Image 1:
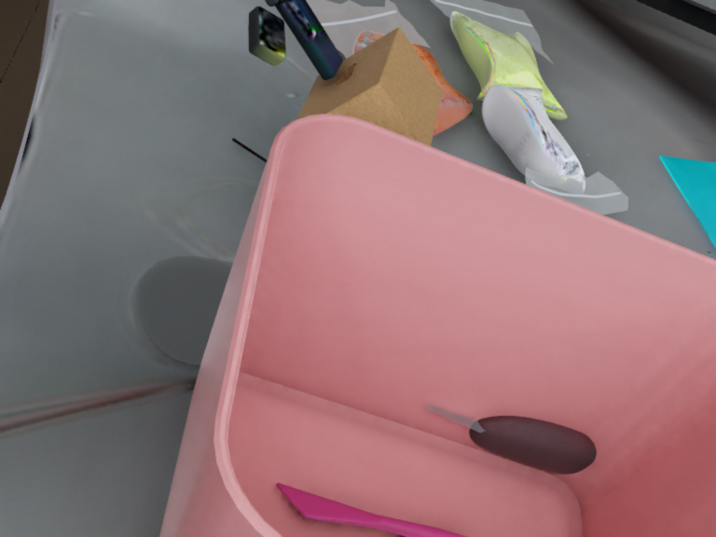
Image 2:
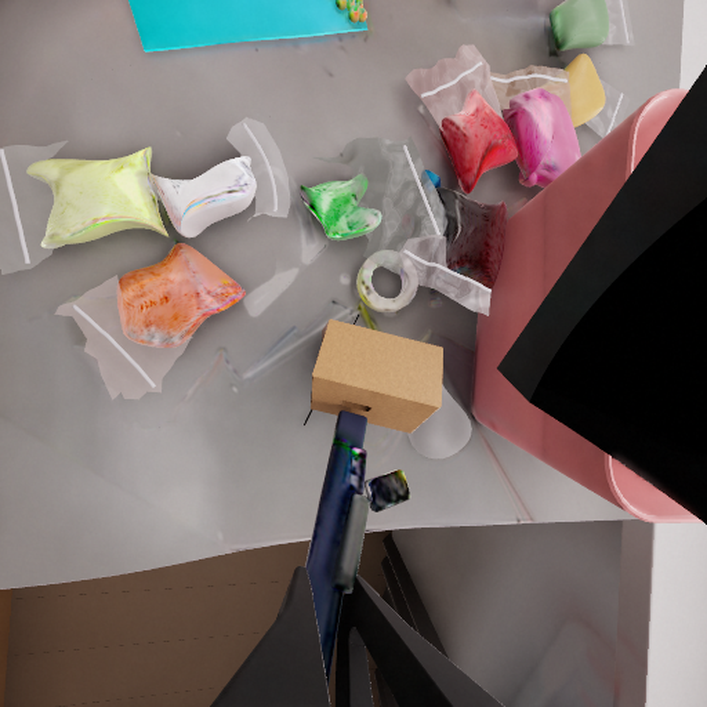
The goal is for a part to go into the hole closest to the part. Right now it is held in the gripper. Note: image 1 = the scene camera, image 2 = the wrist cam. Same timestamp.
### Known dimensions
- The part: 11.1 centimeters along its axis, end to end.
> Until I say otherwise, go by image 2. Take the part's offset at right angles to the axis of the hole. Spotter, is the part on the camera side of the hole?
No
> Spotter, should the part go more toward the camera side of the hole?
Yes
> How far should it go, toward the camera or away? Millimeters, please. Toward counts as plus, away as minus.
+3 mm
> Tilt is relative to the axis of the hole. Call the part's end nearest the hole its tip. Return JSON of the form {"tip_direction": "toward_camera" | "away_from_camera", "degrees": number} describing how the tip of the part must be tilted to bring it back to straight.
{"tip_direction": "toward_camera", "degrees": 3.0}
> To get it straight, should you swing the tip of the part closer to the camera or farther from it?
closer
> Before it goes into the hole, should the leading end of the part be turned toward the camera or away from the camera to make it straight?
toward
